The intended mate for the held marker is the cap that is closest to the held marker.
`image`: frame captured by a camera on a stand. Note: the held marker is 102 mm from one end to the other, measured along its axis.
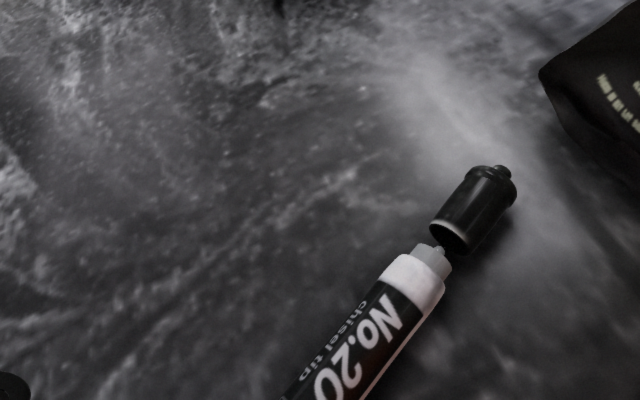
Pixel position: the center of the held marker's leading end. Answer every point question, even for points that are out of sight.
(442, 247)
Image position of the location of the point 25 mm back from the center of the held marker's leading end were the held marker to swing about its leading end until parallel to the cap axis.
(392, 311)
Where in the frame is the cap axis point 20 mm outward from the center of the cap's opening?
(410, 289)
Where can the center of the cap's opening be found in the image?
(448, 240)
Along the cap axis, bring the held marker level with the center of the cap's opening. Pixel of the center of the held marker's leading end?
(449, 238)
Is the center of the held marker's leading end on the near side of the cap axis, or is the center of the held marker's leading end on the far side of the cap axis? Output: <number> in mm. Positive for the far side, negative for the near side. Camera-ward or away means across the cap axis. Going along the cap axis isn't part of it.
-2
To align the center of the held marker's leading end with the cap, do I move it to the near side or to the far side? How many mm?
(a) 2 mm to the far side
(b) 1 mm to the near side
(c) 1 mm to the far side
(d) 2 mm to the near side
a
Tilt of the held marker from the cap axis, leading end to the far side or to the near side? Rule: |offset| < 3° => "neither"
neither
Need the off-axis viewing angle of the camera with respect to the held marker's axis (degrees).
67
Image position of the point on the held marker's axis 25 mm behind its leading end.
(391, 310)
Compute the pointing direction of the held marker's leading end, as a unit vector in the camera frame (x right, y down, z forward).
[0.66, -0.69, 0.30]
